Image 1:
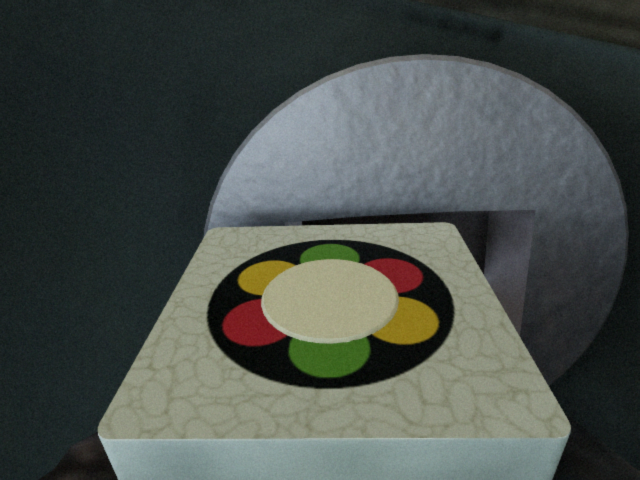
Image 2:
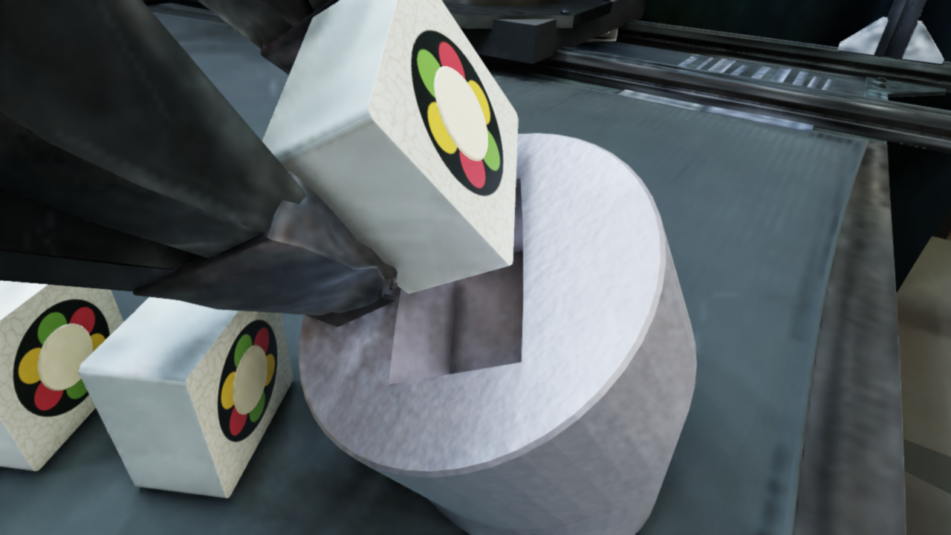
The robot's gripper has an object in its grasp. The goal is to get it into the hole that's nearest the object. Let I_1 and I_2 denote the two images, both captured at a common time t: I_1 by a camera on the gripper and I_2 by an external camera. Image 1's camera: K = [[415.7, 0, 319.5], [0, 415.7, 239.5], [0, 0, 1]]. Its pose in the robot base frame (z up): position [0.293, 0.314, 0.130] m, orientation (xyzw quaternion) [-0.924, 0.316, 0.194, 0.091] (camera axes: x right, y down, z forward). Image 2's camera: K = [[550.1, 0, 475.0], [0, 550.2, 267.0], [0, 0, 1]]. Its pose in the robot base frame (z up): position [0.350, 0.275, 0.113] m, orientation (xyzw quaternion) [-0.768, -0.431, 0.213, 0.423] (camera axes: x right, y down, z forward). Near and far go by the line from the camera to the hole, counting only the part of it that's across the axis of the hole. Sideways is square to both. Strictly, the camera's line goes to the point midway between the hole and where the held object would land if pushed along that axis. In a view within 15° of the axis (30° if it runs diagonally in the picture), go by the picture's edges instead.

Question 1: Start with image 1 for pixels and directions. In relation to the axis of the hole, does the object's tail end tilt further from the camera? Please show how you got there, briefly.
Leading end at x=331, y=281
30 mm back along its center line: x=331, y=442
If it were straight, that would be at x=321, y=419
The difference has a component of 25.2 px further from the camera
At about 7.31 px/mm, that's 25.2 / 7.31 = 3.4 mm
Its tail end leans asin(3.4 / 30) = 7° that way, so its leading end points nearer to the camera
Answer: Yes

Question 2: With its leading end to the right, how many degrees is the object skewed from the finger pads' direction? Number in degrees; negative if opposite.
-1

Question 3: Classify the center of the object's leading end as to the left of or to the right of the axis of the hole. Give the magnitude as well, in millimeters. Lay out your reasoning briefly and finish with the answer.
Leading end at x=331, y=281, hole at x=406, y=281
Gap along the axis ≈ 4.9 mm
Pushed straight in, it lands at x=332, y=268
Its miss has a component of 72.7 px to the left
Scale that way ≈ 5.59 px/mm
Offset = 72.7 / 5.59 = 13.0 mm
Answer: 13.0 mm left

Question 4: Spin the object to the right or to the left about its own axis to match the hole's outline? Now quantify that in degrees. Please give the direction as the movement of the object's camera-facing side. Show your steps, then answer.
Across its leading end, its midline runs from x=219, y=283 to x=445, y=279
Matched to the hole, that would run from x=220, y=287 to x=446, y=275
So it's rolled about 3° to the right
Answer: 3° left

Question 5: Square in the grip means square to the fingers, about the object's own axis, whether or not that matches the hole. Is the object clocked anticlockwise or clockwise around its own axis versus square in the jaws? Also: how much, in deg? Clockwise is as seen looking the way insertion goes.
1° clockwise

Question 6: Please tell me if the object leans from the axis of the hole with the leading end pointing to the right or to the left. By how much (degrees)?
1° left

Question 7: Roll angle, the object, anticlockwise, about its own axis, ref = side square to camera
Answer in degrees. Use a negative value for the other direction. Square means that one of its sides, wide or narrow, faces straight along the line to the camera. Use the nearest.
1

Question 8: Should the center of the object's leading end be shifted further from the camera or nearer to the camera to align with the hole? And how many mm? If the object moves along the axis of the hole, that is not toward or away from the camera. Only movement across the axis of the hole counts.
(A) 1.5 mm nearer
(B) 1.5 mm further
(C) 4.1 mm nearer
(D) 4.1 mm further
D

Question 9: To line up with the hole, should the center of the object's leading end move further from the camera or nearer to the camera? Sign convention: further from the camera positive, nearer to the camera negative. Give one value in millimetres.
4.1
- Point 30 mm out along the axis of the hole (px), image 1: x=442, y=406
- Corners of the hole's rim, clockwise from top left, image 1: x=284, y=220, x=536, y=207, x=519, y=338, x=298, y=344
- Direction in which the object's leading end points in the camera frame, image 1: [0.02, -0.48, 0.88]
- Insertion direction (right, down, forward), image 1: [0.06, -0.38, 0.92]
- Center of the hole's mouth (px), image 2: x=459, y=273
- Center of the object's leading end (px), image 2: x=467, y=201
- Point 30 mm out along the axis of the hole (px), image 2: x=372, y=163
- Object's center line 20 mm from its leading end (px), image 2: x=405, y=132
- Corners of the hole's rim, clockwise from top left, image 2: x=413, y=209, x=522, y=177, x=524, y=361, x=386, y=384
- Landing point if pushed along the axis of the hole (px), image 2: x=477, y=216
